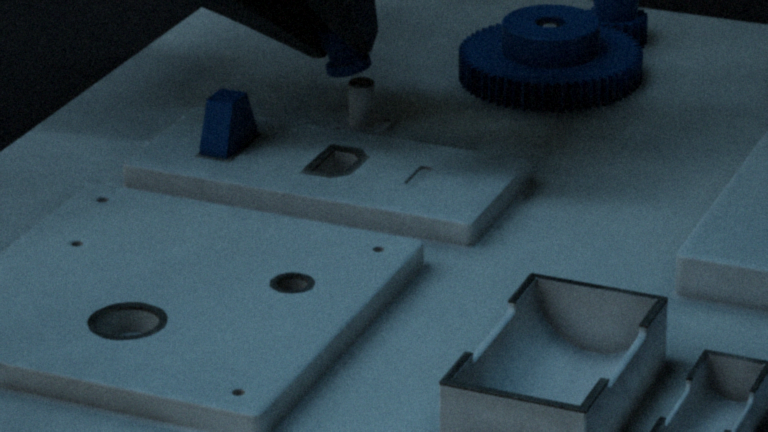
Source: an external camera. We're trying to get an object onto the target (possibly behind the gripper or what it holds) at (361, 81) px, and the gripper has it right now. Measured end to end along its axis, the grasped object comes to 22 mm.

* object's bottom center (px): (349, 69)
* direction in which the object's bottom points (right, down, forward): [0.24, 0.92, 0.32]
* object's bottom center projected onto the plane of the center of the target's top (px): (350, 80)
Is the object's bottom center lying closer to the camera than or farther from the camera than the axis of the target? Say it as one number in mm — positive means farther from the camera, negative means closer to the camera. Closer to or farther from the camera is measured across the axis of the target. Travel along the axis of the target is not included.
1.4
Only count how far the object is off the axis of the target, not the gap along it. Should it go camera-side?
Yes.
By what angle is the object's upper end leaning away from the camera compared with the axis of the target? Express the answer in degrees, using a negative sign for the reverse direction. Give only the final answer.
6.4
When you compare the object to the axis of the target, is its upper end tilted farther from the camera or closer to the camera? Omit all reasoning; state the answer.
farther
